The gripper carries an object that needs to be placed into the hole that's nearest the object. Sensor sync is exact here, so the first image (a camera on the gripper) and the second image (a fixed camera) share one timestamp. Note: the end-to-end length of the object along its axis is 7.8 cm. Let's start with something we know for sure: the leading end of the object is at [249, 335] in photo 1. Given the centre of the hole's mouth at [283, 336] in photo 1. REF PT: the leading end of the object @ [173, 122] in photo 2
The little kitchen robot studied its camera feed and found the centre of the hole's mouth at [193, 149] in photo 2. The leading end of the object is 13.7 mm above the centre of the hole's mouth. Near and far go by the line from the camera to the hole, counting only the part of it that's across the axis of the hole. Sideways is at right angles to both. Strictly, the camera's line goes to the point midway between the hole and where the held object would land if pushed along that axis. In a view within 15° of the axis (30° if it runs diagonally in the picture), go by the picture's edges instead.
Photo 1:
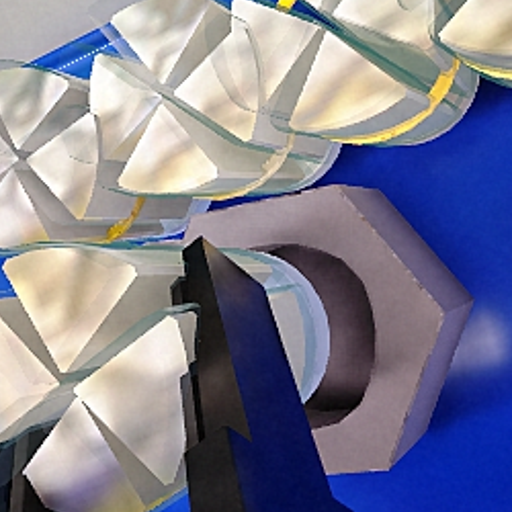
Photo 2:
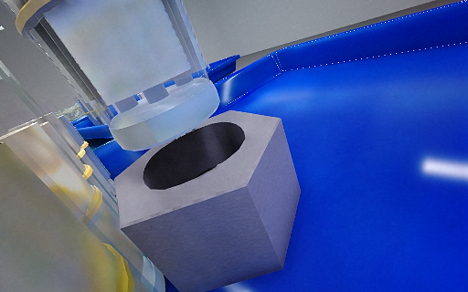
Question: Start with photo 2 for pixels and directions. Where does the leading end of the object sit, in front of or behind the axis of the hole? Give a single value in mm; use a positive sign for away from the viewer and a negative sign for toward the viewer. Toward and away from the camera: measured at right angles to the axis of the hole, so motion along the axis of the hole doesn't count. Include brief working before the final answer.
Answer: Photo 2: leading end at [173, 122], hole at [193, 149]
Photo 1: leading end at [249, 335], hole at [283, 336]
Let g be the gap along the axis, d the offset away from photo 2's camera, and s the offset to the right in photo 2
s ≈ -1.6 mm
In photo 2 it looks 11.5 mm out along the axis: 0.92 g + 0.39 d = 11.5
In photo 1 it looks 6.9 mm out along the axis: 0.36 g - 0.87 d + 0.33 s = 6.9
Solving: g = 13.7 mm, d = -2.9 mm
So: -2.9
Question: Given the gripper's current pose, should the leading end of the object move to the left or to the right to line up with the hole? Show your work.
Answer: Leading end at [173, 122], hole at [193, 149]
Gap along the axis ≈ 13.7 mm
Pushed straight in, it lands at [190, 153]
Its miss has a component of 4.1 px to the left
Scale that way ≈ 2.62 px/mm
Offset = 4.1 / 2.62 = 1.6 mm
So: right
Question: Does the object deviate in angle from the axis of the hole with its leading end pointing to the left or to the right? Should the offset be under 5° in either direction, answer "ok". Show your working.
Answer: Leading end at [173, 122]
30 mm back along its center line: [122, 30]
If it were straight, that would be at [122, 30]
The difference has a component of 0.8 px to the left
At about 3.63 px/mm, that's 0.8 / 3.63 = 0.2 mm
Its back end leans asin(0.2 / 30) = 0° that way
So: ok
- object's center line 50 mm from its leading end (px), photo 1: [132, 368]
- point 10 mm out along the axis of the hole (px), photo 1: [267, 342]
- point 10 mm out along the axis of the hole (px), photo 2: [181, 127]
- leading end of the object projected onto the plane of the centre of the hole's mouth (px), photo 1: [271, 329]
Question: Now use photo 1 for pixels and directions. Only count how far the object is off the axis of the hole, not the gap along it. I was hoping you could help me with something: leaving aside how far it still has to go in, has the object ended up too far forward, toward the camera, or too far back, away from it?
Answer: back
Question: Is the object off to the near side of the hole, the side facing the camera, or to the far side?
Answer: far
